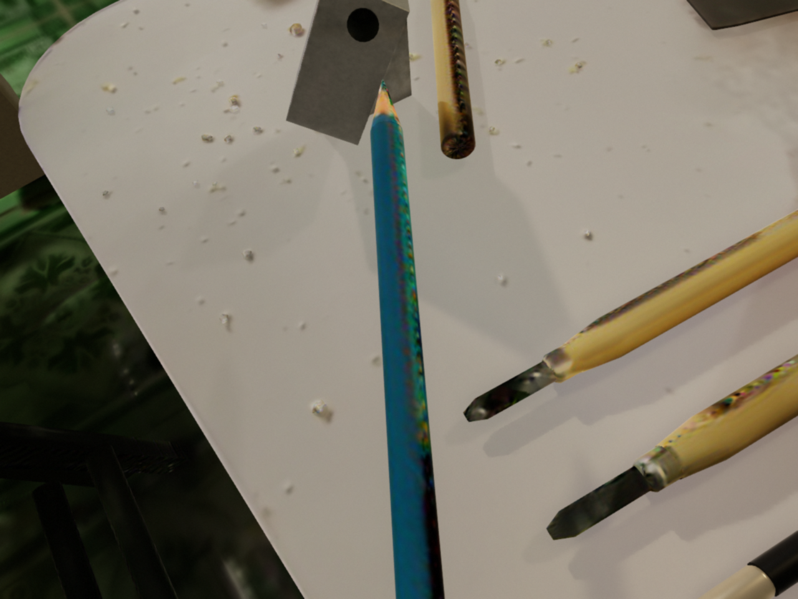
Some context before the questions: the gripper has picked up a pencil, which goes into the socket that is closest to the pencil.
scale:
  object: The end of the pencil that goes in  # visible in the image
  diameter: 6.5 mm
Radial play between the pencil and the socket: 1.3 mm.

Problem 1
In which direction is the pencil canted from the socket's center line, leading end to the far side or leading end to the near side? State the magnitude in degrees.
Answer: 19.3 degrees to the near side
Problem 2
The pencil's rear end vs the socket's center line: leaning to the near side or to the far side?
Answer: far side
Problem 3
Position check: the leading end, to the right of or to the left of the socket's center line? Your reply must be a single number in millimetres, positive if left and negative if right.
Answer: -5.1
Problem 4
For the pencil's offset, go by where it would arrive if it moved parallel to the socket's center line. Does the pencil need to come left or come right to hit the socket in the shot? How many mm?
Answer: Left, 5.1 mm
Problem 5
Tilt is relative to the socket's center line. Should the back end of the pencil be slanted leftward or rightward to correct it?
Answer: It should be slanted leftward.
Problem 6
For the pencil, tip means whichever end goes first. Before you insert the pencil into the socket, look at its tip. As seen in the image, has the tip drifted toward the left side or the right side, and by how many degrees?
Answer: The left side, 2.3 degrees
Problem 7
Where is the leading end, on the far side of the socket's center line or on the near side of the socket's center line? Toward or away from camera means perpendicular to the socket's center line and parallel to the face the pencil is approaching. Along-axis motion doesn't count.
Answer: far side
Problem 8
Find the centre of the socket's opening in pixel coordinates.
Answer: (363, 25)
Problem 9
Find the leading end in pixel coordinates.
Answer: (382, 79)
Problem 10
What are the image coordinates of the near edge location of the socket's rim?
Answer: (362, 7)
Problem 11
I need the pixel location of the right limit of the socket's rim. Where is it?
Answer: (379, 25)
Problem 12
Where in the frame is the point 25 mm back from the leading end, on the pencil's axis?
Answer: (388, 159)
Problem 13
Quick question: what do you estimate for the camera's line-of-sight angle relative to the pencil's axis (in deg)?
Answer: 42.1
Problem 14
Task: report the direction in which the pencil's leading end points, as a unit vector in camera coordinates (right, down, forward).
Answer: [-0.07, -0.90, 0.43]
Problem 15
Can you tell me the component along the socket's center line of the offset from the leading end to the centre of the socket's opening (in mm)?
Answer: 31.2
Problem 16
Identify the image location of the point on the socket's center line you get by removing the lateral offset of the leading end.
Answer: (361, 70)
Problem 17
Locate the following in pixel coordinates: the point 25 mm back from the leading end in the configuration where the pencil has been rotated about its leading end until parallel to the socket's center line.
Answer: (384, 128)
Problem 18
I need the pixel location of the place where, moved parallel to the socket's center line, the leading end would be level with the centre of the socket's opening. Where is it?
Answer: (380, 33)
